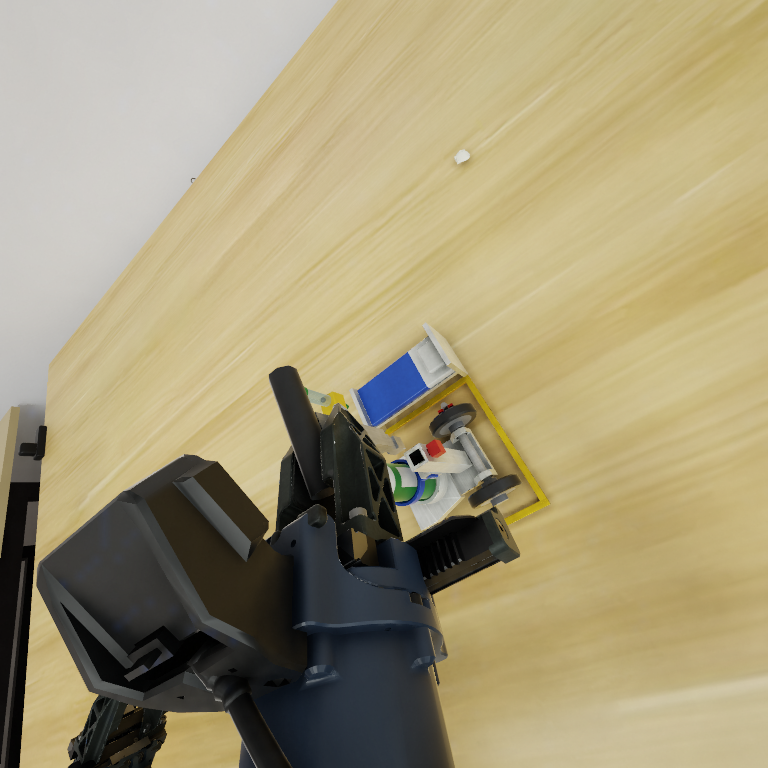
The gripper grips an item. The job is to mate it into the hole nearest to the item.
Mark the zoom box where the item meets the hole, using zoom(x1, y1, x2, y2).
zoom(350, 400, 450, 500)
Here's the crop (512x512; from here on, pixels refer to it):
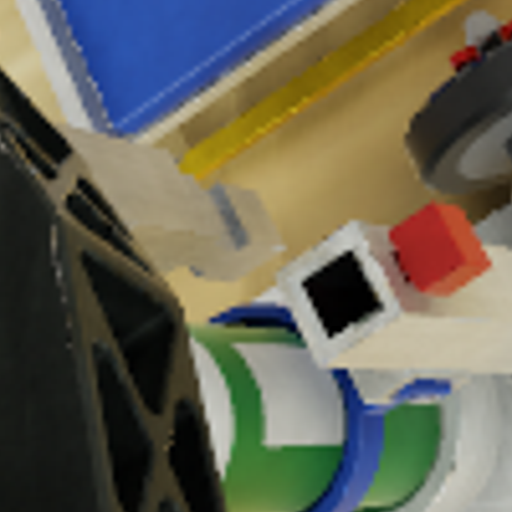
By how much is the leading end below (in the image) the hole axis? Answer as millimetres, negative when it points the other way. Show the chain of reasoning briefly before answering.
Leading end at (256, 238), hole at (335, 293)
Gap along the axis ≈ 17.3 mm
Pushed straight in, it lands at (316, 247)
Its miss has a component of 42.8 px toward the top of the picture
Scale that way ≈ 7.22 px/mm
Offset = 42.8 / 7.22 = 5.9 mm
=> -5.9
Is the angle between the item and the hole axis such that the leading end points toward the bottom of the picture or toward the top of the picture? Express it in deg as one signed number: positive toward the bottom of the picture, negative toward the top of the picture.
1
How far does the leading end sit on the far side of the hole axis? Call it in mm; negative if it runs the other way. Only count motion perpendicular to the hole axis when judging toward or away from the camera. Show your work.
Leading end at (256, 238), hole at (335, 293)
Gap along the axis ≈ 17.3 mm
Pushed straight in, it lands at (316, 247)
Its miss has a component of 23.9 px to the far side
Scale that way ≈ 6.33 px/mm
Offset = 23.9 / 6.33 = 3.8 mm
=> 3.8
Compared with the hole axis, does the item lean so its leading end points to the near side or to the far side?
Far side
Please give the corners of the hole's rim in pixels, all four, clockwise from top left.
(291, 280), (347, 242), (381, 307), (323, 344)
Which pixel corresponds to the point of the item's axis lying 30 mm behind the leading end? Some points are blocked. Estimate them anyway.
(152, 219)
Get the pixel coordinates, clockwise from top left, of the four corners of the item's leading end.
(223, 229), (265, 201), (290, 248), (246, 276)
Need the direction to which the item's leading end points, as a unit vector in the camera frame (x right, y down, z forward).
[0.45, 0.23, 0.86]
